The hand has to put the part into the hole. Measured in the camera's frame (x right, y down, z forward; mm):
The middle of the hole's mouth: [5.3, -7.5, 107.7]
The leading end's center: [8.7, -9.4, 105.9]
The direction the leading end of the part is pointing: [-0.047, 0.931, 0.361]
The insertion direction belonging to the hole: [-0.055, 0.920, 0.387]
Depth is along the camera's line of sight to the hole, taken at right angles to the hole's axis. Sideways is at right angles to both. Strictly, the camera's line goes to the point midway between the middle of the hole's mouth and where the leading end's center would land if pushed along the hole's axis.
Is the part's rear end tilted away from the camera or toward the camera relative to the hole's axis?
Away
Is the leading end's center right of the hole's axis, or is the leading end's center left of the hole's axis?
Right
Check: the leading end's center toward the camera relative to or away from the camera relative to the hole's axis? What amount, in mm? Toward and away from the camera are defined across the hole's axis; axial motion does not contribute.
0.7 mm toward
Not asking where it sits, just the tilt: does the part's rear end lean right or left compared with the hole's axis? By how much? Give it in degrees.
1 deg left
